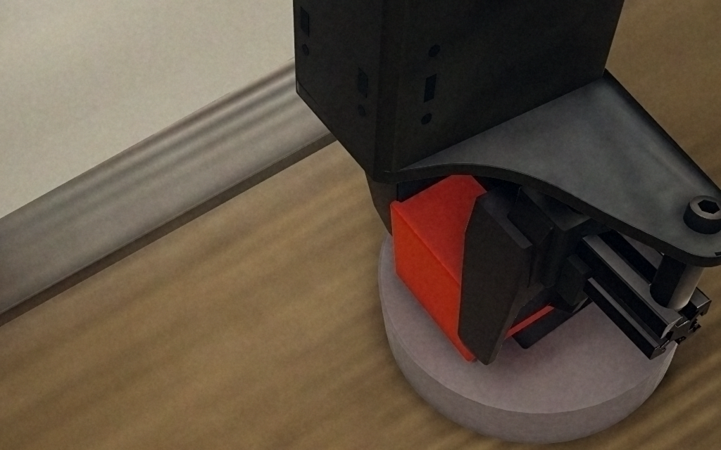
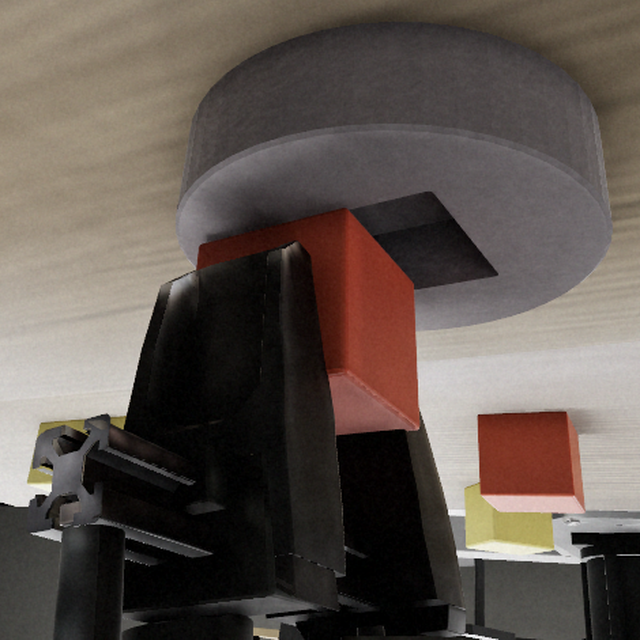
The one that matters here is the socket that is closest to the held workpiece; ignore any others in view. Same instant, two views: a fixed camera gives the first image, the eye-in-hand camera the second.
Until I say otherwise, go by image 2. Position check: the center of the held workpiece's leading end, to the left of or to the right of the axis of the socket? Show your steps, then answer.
Leading end at (308, 263), socket at (382, 253)
Gap along the axis ≈ 0.7 mm
Pushed straight in, it lands at (309, 259)
Its miss has a component of 72.7 px left
Scale that way ≈ 5.69 px/mm
Offset = 72.7 / 5.69 = 12.8 mm
Answer: Left

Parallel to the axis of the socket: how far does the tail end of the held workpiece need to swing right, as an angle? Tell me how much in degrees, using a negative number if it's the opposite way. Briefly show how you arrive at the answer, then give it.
Leading end at (308, 263)
10 mm back along its center line: (307, 313)
If it were straight, that would be at (305, 314)
The difference has a component of 1.9 px right
At about 5.76 px/mm, that's 1.9 / 5.76 = 0.3 mm
Its tail end leans asin(0.3 / 10) = 2° that way, so its leading end points left
Answer: -2

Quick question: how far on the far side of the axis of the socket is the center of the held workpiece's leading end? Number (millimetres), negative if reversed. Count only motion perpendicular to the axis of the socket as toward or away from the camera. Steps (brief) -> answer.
Image 2: leading end at (308, 263), socket at (382, 253)
Image 1: leading end at (480, 285), socket at (531, 266)
Let g be the gap along the axis, d the offset away from image 2's camera, and s the offset to the right in image 2
s ≈ -12.8 mm
In image 2 it looks 2.0 mm out along the axis: 0.89 g + 0.46 d + 0.02 s = 2.0
In image 1 it looks -5.6 mm out along the axis: 0.52 g - 0.82 d + 0.24 s = -5.6
Solving: g = 0.7 mm, d = 3.5 mm
Answer: 3.5

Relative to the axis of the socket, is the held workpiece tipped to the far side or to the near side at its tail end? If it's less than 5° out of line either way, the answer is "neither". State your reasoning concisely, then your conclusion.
If it were straight, the held workpiece would be seen about 63° from end-on
It's seen about 62° from end-on
Its tail end leans 63 - 62 = 1° to the near side, so its leading end points to the far side
Answer: neither

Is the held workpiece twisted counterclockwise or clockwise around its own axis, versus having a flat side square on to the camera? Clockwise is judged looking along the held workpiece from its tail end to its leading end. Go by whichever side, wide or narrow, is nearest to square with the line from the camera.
Counterclockwise

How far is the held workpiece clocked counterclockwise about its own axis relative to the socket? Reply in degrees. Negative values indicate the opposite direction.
-2
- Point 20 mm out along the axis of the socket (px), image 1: (535, 219)
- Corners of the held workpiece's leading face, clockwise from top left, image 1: (394, 272), (491, 215), (569, 299), (467, 364)
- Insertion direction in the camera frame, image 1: [0.10, 0.55, 0.83]
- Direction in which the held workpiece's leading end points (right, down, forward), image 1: [0.07, 0.58, 0.81]
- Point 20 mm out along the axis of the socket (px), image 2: (379, 362)
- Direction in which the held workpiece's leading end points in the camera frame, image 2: [0.07, -0.87, 0.49]
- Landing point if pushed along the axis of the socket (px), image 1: (480, 287)
